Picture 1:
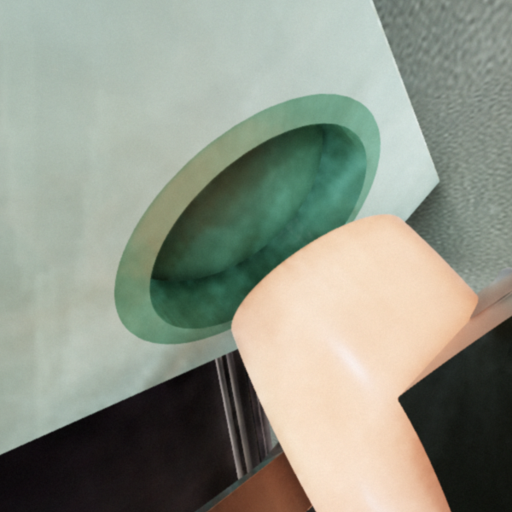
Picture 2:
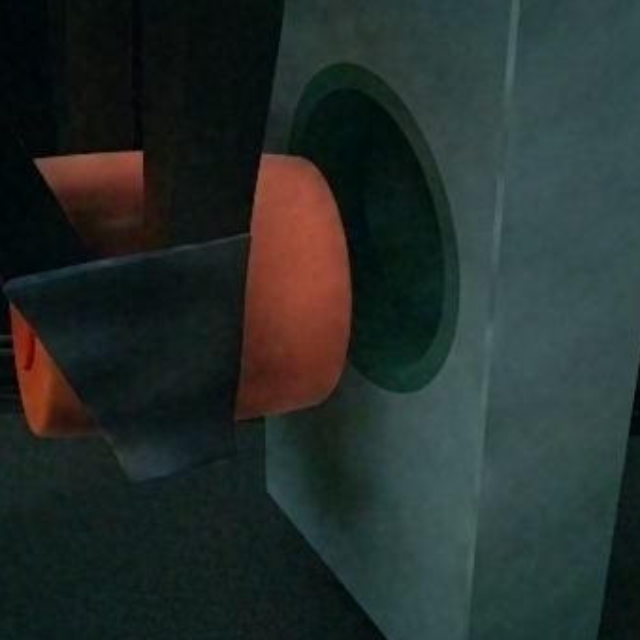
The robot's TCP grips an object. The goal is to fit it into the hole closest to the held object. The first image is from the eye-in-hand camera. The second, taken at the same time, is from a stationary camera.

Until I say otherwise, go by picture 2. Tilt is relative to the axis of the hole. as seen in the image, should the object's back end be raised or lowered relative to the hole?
it should be lowered.

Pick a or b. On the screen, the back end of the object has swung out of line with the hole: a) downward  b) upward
b

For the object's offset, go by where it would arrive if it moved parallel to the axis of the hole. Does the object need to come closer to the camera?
Yes.

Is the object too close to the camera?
No.

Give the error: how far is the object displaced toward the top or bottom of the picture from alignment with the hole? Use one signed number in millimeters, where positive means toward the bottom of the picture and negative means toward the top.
+5 mm

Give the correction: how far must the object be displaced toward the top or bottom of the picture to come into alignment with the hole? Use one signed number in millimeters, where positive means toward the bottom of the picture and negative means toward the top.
-5 mm

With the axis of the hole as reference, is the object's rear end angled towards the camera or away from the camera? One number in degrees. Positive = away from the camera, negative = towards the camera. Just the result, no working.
3.8

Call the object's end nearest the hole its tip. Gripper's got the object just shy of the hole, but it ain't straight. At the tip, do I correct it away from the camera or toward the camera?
Away
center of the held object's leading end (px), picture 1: (323, 281)
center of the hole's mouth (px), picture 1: (280, 241)
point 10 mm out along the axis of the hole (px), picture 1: (320, 281)
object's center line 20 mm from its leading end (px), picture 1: (388, 375)
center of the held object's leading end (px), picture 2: (304, 281)
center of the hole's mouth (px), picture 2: (363, 231)
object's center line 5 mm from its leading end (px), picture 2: (272, 283)
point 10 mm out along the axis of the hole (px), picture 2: (302, 246)
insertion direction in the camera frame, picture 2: [0.86, -0.22, 0.45]
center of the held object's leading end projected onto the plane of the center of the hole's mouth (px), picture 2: (353, 268)
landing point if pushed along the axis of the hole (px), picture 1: (295, 252)

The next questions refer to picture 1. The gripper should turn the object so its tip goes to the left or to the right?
So the tip goes to the left.

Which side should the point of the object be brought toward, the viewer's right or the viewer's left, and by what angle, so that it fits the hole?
The viewer's left, 10.1°

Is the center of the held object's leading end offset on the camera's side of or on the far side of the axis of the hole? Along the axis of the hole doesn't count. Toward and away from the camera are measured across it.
far side

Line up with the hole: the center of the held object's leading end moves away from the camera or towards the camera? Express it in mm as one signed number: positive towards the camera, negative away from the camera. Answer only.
8

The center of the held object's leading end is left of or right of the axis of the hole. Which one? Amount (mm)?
0 mm

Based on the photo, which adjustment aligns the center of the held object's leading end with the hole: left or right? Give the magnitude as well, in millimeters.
0 mm
